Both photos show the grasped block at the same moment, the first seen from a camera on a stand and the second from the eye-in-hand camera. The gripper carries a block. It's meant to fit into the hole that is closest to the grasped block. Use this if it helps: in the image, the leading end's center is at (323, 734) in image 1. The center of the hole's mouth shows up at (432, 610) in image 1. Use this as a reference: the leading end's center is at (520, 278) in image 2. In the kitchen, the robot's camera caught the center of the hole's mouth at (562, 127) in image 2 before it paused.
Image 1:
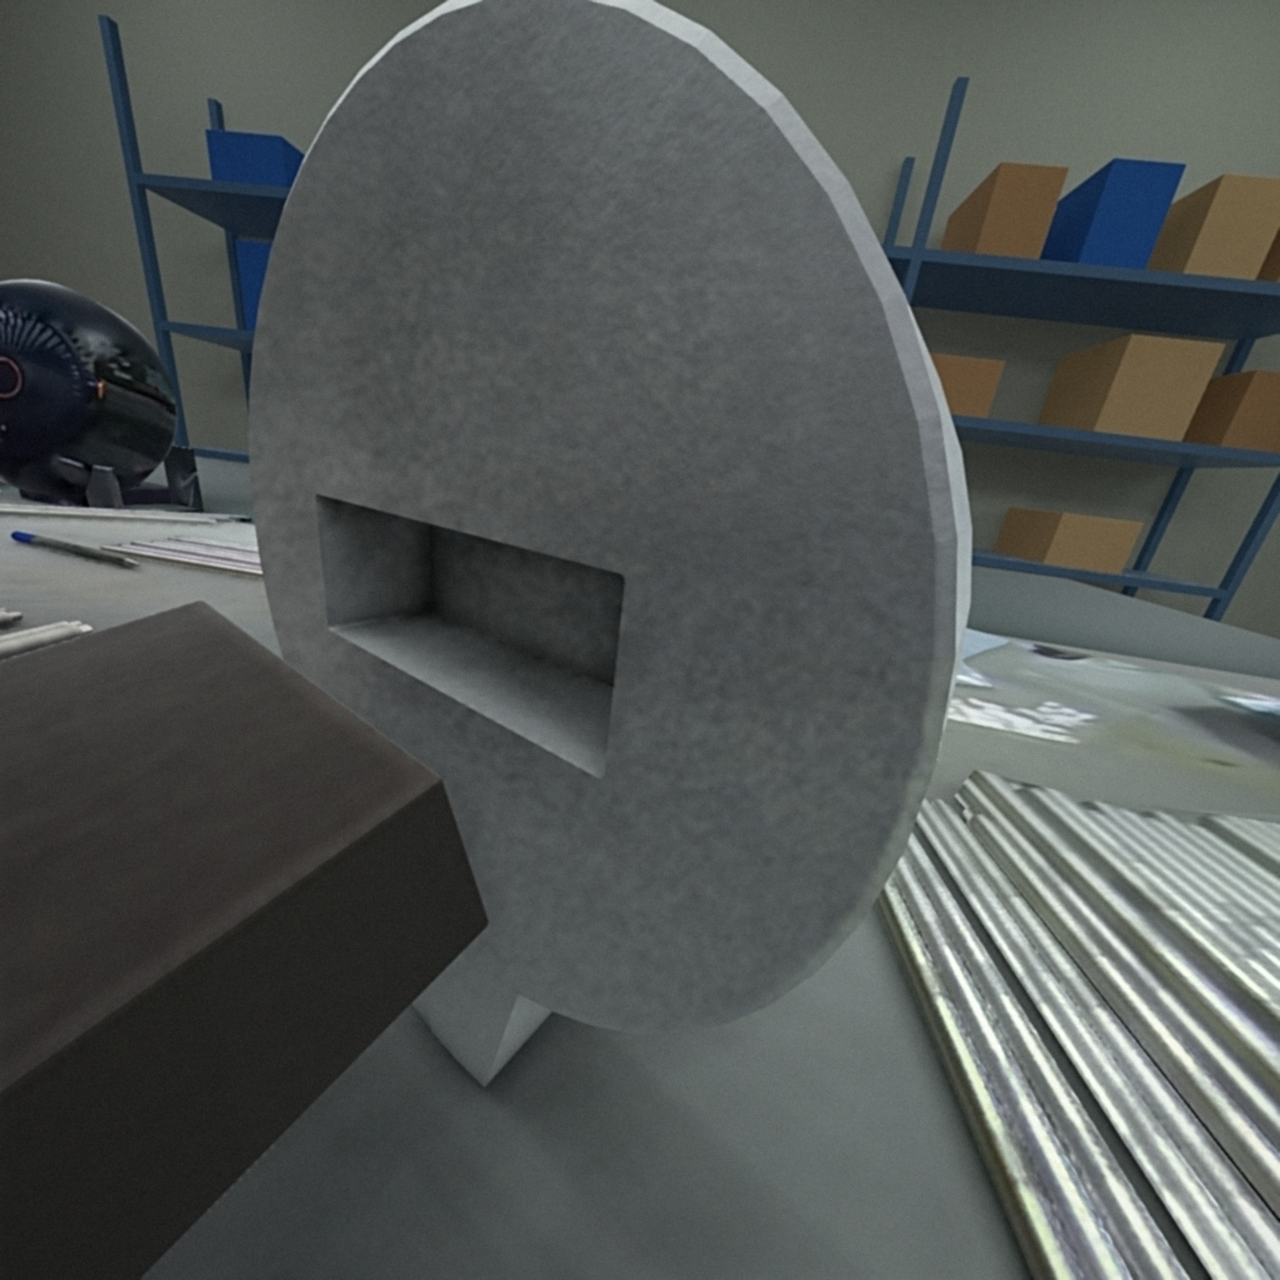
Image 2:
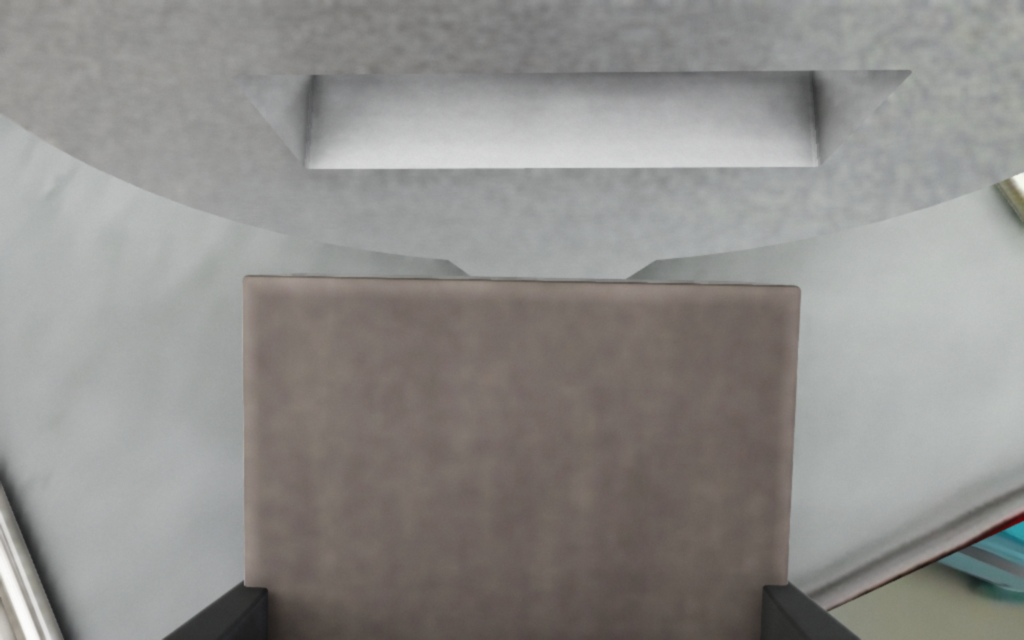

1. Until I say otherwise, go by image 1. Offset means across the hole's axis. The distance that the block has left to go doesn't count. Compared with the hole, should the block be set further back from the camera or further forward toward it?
Further forward
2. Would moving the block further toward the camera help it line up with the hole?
Yes
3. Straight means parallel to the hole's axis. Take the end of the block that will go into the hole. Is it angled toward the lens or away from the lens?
Toward the lens
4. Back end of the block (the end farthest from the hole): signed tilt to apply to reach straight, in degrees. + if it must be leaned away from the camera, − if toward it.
-7°
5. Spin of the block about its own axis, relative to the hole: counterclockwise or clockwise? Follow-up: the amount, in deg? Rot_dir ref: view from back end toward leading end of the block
1 degree clockwise
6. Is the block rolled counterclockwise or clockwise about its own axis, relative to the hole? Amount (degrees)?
1 degree clockwise
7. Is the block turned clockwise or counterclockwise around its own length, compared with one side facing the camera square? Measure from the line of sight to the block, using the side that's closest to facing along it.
Clockwise
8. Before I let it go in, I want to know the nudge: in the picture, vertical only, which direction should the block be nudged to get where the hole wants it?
Up
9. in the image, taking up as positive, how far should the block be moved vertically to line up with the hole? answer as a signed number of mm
+13.7 mm
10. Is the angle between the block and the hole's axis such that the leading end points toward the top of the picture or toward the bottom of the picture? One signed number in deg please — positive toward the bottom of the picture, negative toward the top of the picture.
-12
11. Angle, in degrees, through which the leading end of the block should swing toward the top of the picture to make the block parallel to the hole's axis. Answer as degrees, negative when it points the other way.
-12
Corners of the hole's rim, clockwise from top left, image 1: (314, 493), (625, 574), (603, 781), (328, 629)
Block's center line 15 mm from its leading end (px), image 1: (198, 801)
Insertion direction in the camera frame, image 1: [0.57, -0.21, 0.79]
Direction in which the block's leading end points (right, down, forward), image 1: [0.60, -0.43, 0.68]
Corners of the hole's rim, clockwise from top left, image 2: (229, 75), (915, 69), (819, 166), (305, 169)
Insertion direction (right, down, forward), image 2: [0.01, -0.98, 0.18]
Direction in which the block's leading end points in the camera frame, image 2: [0.02, -1.00, -0.07]
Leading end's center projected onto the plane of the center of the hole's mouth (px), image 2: (521, 181)
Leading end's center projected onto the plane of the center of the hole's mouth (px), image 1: (416, 703)
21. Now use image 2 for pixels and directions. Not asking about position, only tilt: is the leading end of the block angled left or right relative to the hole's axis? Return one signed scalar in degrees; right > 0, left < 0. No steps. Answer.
1
